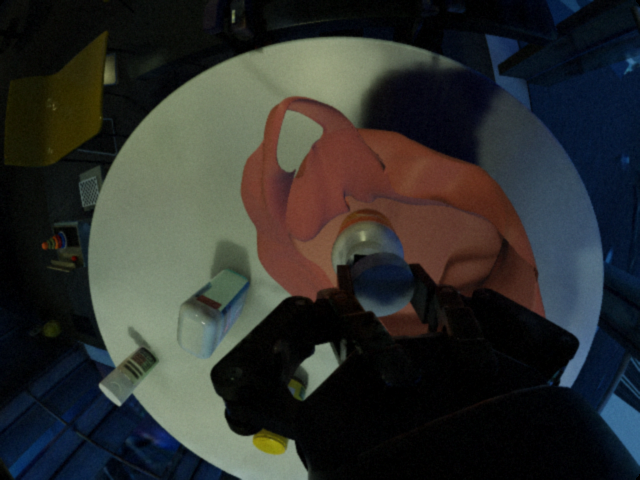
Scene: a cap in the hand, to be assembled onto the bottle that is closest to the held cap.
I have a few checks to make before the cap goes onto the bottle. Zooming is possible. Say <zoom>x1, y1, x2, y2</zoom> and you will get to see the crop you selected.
<zoom>320, 210, 440, 330</zoom>
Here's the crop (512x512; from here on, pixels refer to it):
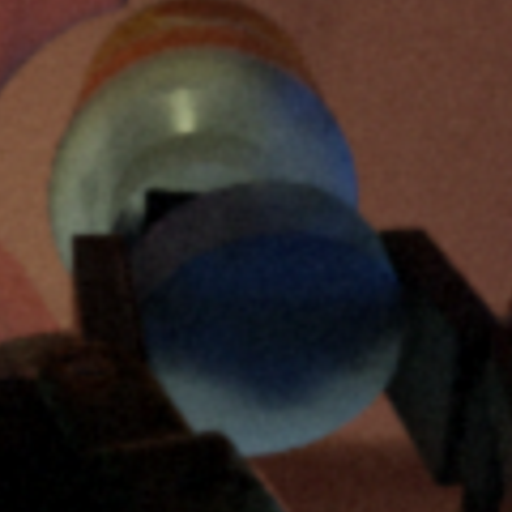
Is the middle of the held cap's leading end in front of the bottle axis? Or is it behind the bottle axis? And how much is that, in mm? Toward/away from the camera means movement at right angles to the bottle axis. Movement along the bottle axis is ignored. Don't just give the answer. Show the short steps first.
Leading end at x=252, y=298, bottle at x=205, y=256
Gap along the axis ≈ 20.7 mm
Pushed straight on, it lands at x=245, y=245
Its miss has a component of 6.5 px toward the viewer
Scale that way ≈ 5.84 px/mm
Offset = 6.5 / 5.84 = 1.1 mm
So: 1.1 mm in front
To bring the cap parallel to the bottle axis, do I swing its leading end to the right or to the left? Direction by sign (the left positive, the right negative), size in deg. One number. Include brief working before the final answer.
Leading end at x=252, y=298
10 mm back along its center line: x=265, y=343
If it were straight, that would be at x=257, y=329
The difference has a component of 7.0 px to the right
At about 7.39 px/mm, that's 7.0 / 7.39 = 0.9 mm
Its rear end leans asin(0.9 / 10) = 5° that way, so its leading end points to the left
So: -5
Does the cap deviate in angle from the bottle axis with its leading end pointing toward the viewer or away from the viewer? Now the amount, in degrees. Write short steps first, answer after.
If it were straight, the cap would be seen about 24° from end-on
It's seen about 39° from end-on
Its rear end leans 39 - 24 = 15° away from the viewer, so its leading end points toward the viewer
So: 15° toward
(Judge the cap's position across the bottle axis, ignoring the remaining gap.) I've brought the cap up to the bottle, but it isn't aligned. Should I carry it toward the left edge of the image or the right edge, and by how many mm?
The left edge, 6.4 mm
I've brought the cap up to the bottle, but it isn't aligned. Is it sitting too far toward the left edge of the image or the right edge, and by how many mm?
The right edge, 6.4 mm
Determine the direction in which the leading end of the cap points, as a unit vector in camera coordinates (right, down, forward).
[0.01, -0.48, 0.88]
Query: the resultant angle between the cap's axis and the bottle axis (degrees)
15
